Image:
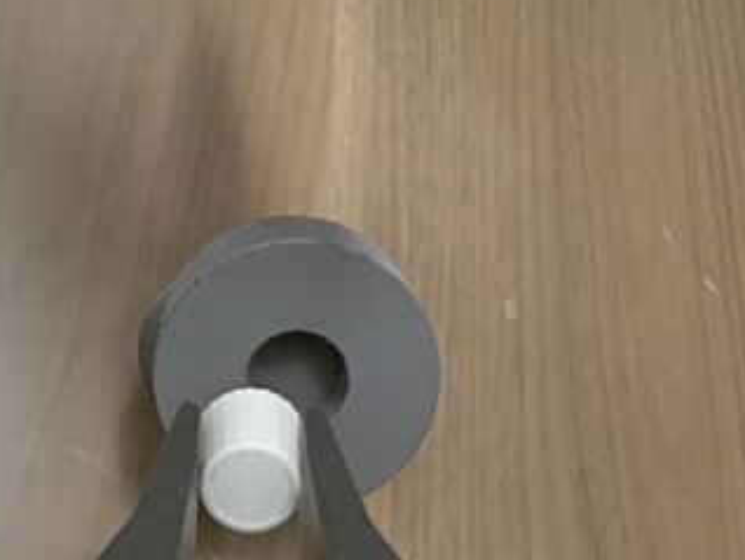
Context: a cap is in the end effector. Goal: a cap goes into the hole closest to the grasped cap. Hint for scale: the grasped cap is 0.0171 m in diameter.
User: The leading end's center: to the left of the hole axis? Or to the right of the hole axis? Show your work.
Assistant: Leading end at (250, 437), hole at (296, 381)
Gap along the axis ≈ 35.0 mm
Pushed straight in, it lands at (247, 369)
Its miss has a component of 47.9 px to the left
Scale that way ≈ 5.34 px/mm
Offset = 47.9 / 5.34 = 9.0 mm
Answer: Left
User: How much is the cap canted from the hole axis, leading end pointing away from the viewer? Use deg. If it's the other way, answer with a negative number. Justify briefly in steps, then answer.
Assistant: If it were straight, the cap would be seen about 21° from end-on
It's seen about 26° from end-on
Its tail end leans 26 - 21 = 5° away from the viewer, so its leading end points toward the viewer
Answer: -5
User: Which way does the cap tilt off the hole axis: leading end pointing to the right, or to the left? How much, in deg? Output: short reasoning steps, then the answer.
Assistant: Leading end at (250, 437)
10 mm back along its center line: (250, 466)
If it were straight, that would be at (251, 461)
The difference has a component of 1.5 px to the left
At about 6.73 px/mm, that's 1.5 / 6.73 = 0.2 mm
Its tail end leans asin(0.2 / 10) = 1° that way, so its leading end points to the right
Answer: Right, 1°
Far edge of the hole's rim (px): (302, 430)
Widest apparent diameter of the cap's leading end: 110 px
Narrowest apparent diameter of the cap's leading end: 99 px
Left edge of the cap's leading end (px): (196, 442)
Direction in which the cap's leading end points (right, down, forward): [0.00, -0.31, 0.95]
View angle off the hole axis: 19°
